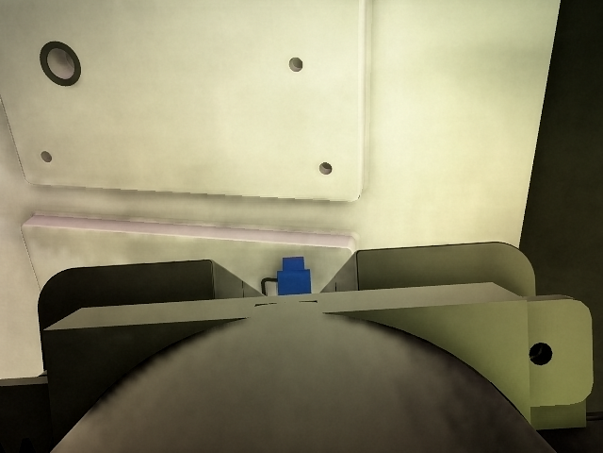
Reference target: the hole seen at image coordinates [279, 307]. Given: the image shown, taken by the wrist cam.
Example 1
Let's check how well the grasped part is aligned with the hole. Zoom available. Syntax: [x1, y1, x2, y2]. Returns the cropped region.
[180, 130, 400, 350]
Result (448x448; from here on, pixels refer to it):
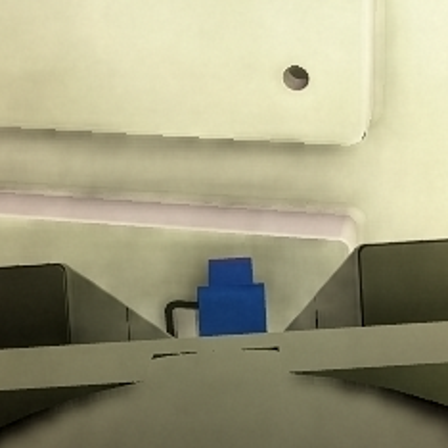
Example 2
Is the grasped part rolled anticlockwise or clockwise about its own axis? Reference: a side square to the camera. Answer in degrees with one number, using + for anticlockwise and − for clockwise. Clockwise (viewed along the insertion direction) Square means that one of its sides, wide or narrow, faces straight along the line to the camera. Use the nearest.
1
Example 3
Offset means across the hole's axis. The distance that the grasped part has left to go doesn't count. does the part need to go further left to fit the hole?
yes
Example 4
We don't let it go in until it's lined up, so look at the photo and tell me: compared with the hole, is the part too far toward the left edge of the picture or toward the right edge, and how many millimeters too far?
Toward the right edge, 1.7 mm
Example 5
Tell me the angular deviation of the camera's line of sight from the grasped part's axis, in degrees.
34
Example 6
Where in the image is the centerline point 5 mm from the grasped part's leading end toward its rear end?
[233, 326]
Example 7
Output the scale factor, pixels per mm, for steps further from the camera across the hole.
4.7
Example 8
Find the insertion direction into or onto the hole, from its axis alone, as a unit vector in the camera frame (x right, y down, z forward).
[0.20, -0.48, 0.85]
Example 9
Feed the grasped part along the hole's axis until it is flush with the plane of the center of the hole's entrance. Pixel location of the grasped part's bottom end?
[239, 291]
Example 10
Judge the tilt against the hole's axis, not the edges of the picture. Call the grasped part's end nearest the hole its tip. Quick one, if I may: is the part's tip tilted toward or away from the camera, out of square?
Away
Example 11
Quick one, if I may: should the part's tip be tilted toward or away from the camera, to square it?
Toward
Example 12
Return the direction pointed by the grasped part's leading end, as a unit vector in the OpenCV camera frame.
[-0.04, -0.47, 0.88]
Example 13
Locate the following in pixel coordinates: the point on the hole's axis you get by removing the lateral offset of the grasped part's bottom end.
[194, 378]
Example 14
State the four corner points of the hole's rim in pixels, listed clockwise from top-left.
[175, 309], [220, 313], [226, 409], [183, 405]
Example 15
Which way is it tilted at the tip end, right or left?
left
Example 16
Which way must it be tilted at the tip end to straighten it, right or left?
right
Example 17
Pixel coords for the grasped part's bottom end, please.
[232, 307]
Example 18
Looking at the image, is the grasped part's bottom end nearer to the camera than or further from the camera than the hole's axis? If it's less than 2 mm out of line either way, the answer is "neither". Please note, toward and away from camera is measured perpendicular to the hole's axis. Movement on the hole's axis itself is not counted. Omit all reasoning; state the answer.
nearer
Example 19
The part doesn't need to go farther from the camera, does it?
Yes, it does.
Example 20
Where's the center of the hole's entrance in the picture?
[201, 360]
